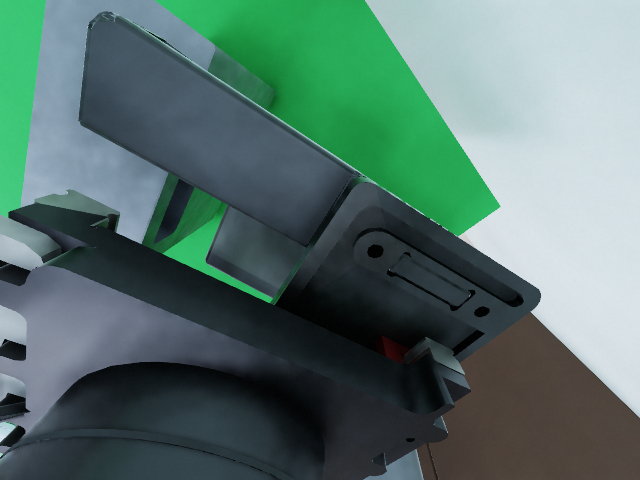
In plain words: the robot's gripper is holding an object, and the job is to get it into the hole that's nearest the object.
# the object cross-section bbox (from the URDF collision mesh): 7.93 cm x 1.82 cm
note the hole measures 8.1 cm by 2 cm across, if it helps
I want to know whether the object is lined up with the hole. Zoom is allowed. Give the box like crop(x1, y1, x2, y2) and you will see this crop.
crop(130, 40, 400, 310)
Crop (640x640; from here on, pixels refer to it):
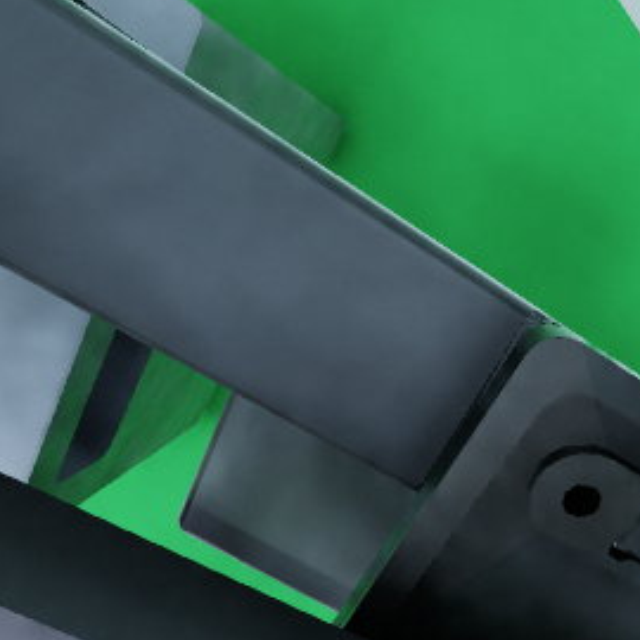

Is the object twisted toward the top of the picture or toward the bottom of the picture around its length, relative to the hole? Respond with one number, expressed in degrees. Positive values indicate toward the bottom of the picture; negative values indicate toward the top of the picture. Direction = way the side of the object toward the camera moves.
+5

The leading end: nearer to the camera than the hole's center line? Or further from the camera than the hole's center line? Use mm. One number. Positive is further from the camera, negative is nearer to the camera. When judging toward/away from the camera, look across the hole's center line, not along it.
+16.6

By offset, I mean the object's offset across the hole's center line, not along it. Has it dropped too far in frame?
Yes

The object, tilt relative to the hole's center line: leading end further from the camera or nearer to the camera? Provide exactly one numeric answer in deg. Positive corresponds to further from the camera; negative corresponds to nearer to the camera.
+2

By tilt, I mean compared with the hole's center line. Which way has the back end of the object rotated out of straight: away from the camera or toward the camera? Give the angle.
Toward the camera, 2°

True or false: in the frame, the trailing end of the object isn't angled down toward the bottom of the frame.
True

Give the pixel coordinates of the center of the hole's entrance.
(141, 328)

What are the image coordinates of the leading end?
(234, 399)

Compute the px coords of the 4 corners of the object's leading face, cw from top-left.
(279, 262), (308, 253), (203, 494), (170, 526)

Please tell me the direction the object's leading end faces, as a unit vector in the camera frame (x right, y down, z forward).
[-0.85, -0.50, -0.14]

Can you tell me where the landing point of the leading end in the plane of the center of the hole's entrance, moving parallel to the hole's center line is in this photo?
(158, 352)
